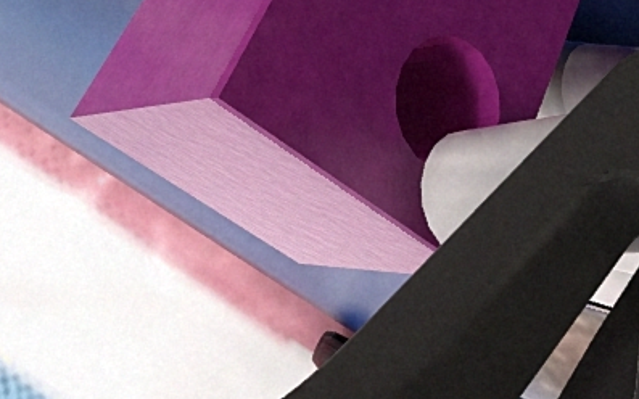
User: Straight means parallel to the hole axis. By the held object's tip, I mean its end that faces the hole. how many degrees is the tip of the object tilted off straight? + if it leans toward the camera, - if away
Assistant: +3°
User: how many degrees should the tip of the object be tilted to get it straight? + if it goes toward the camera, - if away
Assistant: -3°
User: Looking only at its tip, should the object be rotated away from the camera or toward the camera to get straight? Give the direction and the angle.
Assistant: Away from the camera, 3°
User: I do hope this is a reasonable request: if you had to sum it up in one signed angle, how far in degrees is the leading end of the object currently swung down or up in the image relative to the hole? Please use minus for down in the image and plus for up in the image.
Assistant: -4°
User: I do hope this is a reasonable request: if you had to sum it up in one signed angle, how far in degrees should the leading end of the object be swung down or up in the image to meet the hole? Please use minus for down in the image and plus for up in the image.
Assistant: +4°
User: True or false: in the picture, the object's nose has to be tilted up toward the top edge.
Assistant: True
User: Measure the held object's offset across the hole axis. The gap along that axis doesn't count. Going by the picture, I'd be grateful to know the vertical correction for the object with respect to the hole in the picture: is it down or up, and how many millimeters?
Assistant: Up, 8.5 mm
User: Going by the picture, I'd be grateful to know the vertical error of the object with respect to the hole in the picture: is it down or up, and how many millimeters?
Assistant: Down, 8.5 mm
